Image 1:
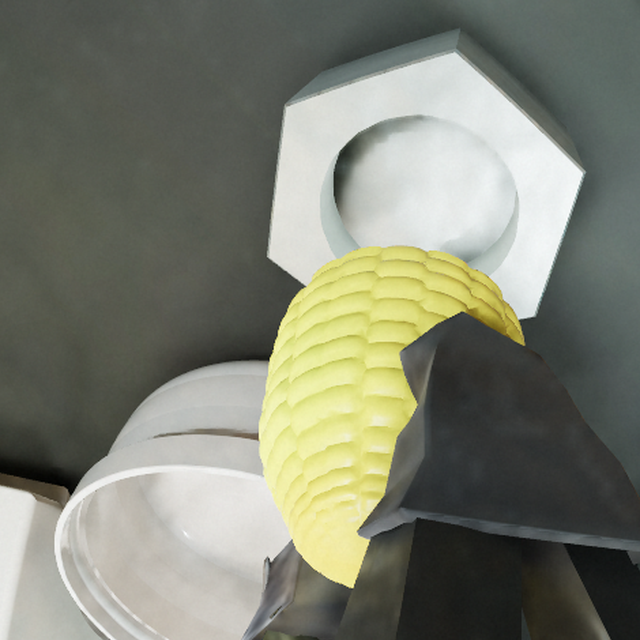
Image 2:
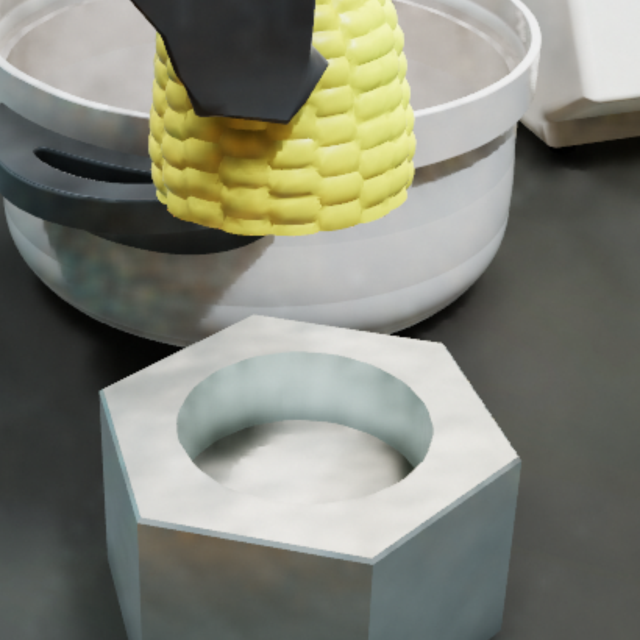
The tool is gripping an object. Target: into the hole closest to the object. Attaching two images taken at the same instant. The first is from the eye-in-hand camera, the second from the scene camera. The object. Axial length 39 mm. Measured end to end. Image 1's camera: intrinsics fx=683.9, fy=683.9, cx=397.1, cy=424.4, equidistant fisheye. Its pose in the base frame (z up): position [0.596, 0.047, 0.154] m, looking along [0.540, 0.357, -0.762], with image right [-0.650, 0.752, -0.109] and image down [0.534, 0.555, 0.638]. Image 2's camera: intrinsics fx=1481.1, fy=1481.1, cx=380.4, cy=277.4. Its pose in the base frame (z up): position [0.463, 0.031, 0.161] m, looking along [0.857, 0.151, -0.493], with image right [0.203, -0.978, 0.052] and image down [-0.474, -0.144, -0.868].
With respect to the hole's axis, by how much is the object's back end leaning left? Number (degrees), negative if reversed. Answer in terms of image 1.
-1
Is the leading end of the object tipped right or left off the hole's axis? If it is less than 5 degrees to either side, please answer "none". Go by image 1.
none
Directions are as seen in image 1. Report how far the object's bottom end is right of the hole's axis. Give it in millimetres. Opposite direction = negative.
1.9
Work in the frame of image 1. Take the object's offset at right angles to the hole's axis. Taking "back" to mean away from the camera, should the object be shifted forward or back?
forward
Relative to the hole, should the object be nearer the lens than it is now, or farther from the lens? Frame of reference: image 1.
Nearer
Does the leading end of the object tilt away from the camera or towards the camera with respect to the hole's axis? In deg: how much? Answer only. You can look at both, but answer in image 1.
towards, 5 degrees
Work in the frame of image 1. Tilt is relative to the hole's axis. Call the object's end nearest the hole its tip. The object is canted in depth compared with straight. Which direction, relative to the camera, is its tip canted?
Toward the camera
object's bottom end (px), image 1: (401,348)
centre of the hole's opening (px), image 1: (417,213)
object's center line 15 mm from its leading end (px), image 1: (390,419)
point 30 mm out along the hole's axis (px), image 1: (401,288)
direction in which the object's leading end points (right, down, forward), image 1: [0.10, -0.71, 0.70]
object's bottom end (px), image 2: (285,186)
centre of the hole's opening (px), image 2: (305,422)
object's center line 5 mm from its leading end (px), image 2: (284,152)
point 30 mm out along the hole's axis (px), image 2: (311,244)
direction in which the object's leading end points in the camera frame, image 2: [0.00, 0.91, 0.42]
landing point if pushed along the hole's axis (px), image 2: (280,398)
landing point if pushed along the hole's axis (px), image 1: (420,247)
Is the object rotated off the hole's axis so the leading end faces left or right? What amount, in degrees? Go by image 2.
right, 3 degrees
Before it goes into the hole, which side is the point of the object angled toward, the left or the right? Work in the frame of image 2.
It's angled toward the right.
